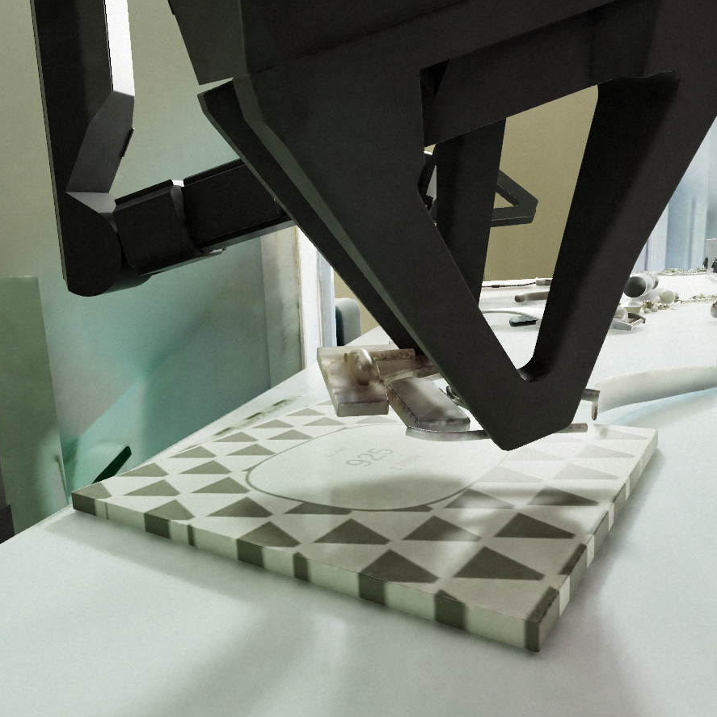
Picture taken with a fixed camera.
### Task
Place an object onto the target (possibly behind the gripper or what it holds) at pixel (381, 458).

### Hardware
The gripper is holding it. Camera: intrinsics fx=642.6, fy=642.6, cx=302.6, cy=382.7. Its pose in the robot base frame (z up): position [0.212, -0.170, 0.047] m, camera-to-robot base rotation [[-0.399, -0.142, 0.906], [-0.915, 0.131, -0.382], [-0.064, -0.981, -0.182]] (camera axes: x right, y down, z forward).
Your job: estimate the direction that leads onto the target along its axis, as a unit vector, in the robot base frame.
[0.00, 0.00, -1.00]

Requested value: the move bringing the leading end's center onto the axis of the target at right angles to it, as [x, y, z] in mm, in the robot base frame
[0.9, 13.1, 0.0]

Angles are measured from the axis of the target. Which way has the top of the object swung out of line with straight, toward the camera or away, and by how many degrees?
Toward the camera, 12°

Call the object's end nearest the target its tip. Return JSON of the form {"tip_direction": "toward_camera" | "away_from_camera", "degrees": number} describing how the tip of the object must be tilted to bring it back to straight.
{"tip_direction": "toward_camera", "degrees": 12}

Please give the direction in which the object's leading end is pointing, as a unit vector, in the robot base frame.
[0.24, -0.01, -0.97]

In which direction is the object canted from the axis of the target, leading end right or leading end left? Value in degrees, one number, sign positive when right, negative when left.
-7

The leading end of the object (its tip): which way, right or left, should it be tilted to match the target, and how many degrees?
Right, 7°

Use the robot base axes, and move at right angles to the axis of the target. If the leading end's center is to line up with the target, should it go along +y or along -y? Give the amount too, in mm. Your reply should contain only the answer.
+y, 13.1 mm

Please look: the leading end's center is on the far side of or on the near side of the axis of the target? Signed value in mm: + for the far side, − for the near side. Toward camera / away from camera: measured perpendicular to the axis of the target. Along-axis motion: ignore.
6.2

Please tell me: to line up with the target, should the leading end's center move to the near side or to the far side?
Near side

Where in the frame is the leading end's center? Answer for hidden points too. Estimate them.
[433, 392]

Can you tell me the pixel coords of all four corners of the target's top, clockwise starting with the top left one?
[61, 491], [325, 398], [667, 428], [538, 625]

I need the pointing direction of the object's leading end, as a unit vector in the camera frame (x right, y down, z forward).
[-0.02, 0.92, 0.40]

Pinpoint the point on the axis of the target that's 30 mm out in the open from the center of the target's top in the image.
[375, 320]

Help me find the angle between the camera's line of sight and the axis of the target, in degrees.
72 degrees

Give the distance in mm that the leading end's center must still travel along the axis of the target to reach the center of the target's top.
12.9 mm

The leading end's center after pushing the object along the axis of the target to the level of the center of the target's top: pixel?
[434, 449]
